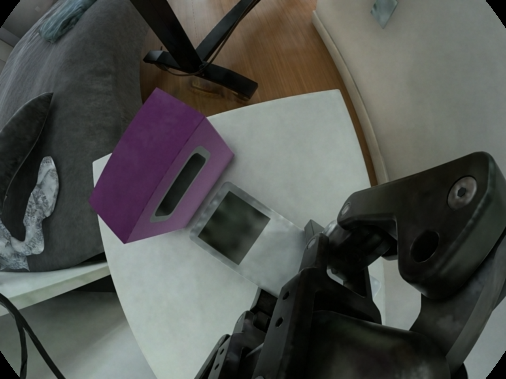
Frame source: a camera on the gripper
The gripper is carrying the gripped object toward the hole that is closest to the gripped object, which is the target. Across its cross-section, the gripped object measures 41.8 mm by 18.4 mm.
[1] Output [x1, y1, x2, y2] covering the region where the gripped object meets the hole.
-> [90, 50, 360, 320]
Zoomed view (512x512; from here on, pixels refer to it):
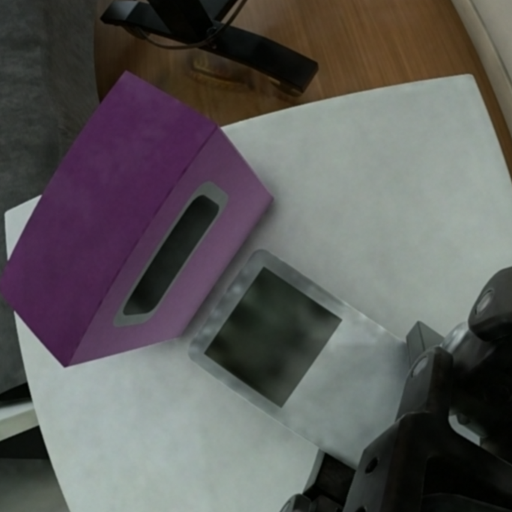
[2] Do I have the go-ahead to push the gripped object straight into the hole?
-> Not yet. Roll the gripped object 7 degrees anticlockwise, as seen from its back end. Then push it straight in.
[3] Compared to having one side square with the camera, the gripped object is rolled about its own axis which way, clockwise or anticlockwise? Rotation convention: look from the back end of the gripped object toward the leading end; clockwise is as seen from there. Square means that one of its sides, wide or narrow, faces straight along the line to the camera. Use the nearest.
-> anticlockwise
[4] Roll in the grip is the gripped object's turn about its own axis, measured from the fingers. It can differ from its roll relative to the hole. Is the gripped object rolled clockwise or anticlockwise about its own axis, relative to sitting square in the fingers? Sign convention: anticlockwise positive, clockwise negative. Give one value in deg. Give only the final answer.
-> -20
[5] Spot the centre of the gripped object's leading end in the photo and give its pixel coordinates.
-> (223, 300)
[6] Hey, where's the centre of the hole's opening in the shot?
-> (171, 258)
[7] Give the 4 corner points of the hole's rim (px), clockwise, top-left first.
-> (198, 191), (222, 207), (152, 312), (118, 316)
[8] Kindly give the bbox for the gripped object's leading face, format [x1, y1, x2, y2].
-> [181, 244, 262, 352]
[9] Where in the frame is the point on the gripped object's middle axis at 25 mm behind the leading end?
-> (287, 345)
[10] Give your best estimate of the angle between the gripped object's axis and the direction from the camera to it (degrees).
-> 78 degrees
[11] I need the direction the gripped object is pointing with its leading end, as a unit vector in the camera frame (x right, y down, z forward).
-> [-0.83, -0.56, 0.09]
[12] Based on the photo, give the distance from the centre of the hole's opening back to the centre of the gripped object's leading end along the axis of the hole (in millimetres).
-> 23 mm
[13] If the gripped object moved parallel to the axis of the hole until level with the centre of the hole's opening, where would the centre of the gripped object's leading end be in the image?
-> (170, 259)
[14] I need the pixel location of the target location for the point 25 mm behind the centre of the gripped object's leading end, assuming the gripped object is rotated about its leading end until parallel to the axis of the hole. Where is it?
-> (286, 347)
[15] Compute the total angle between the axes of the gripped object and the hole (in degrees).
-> 2 degrees
